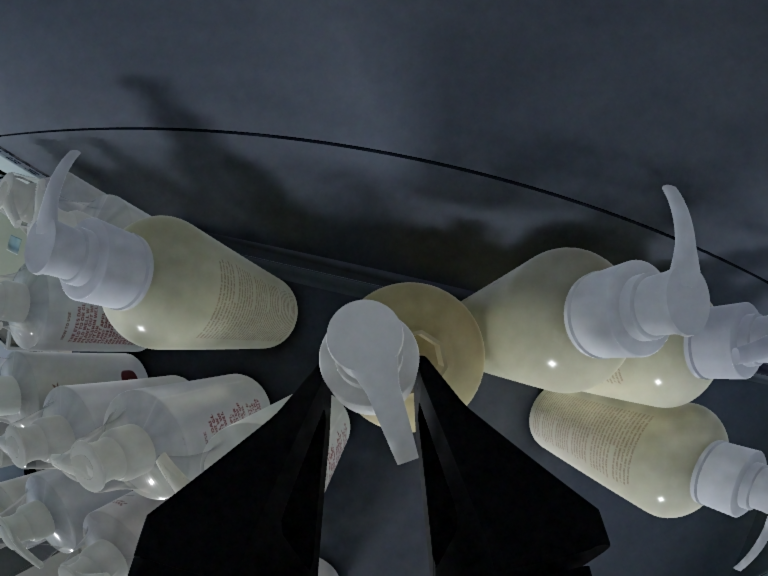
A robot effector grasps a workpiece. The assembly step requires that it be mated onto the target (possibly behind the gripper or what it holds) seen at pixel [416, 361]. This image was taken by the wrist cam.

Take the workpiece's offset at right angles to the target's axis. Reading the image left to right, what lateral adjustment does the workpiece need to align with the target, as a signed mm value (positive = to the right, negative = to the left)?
+15.7 mm

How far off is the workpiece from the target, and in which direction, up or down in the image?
2.6 mm down

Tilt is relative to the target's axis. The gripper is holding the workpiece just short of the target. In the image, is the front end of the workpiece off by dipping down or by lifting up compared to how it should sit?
down

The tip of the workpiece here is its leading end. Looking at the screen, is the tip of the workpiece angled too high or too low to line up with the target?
Too low
